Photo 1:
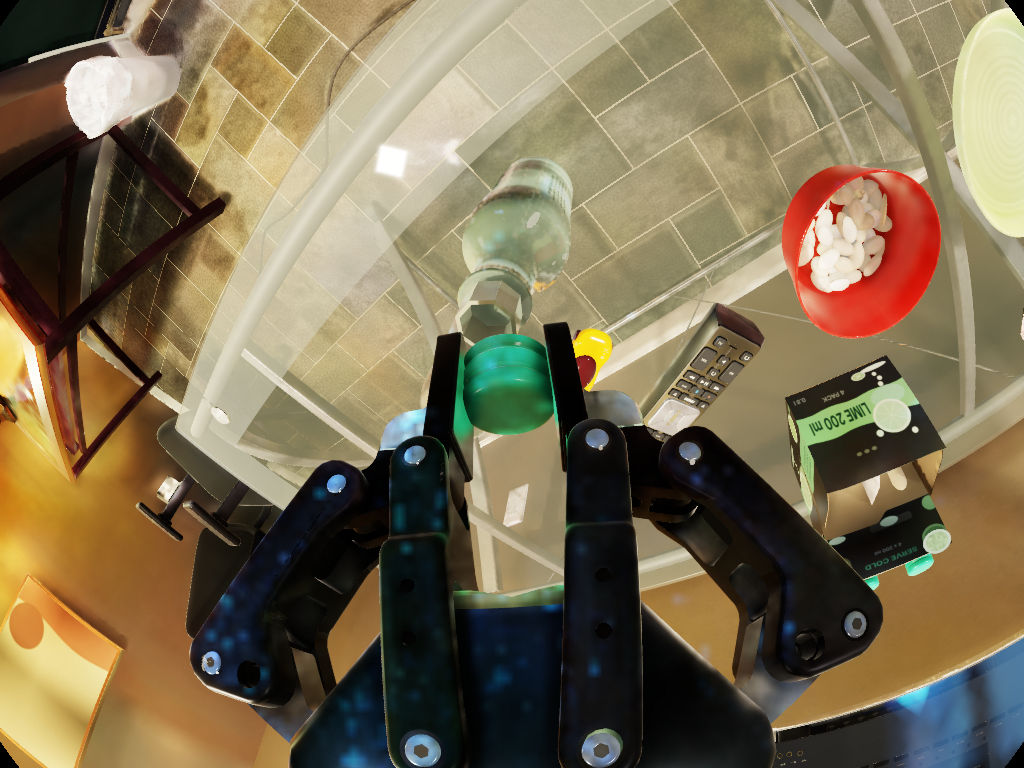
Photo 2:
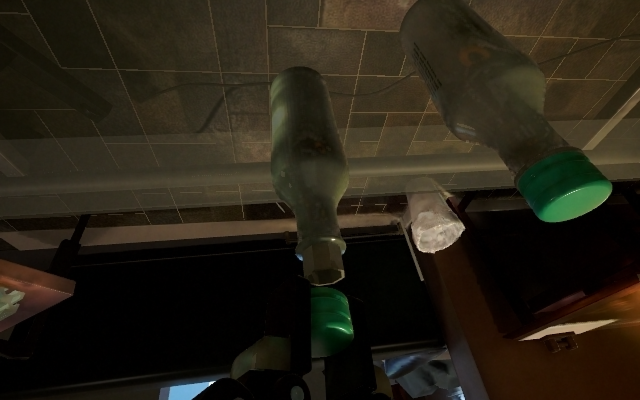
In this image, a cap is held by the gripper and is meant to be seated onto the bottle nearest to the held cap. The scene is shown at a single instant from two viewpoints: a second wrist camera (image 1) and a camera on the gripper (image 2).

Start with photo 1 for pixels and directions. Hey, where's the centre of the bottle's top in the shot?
(486,326)
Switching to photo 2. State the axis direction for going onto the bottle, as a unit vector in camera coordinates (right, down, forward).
[-0.12, -0.77, 0.62]
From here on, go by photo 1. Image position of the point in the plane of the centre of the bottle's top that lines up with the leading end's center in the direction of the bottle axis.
(515,333)
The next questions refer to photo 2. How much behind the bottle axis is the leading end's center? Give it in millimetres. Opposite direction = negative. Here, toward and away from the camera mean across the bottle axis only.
-8
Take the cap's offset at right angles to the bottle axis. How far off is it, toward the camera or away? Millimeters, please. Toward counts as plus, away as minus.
+8 mm
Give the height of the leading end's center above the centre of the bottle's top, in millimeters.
16
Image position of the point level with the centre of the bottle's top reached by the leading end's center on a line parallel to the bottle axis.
(314,270)
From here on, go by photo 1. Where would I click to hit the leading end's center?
(507,365)
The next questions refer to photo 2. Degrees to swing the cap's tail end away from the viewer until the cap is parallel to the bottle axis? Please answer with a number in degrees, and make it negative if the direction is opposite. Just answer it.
14
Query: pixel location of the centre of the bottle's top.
(324,277)
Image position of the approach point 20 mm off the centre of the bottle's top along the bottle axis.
(330,318)
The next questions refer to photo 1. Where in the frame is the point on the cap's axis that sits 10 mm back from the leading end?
(508,391)
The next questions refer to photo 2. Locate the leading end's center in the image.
(318,305)
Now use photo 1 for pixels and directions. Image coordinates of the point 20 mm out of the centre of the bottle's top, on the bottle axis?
(472,365)
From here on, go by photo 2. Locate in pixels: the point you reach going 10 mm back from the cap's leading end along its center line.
(320,326)
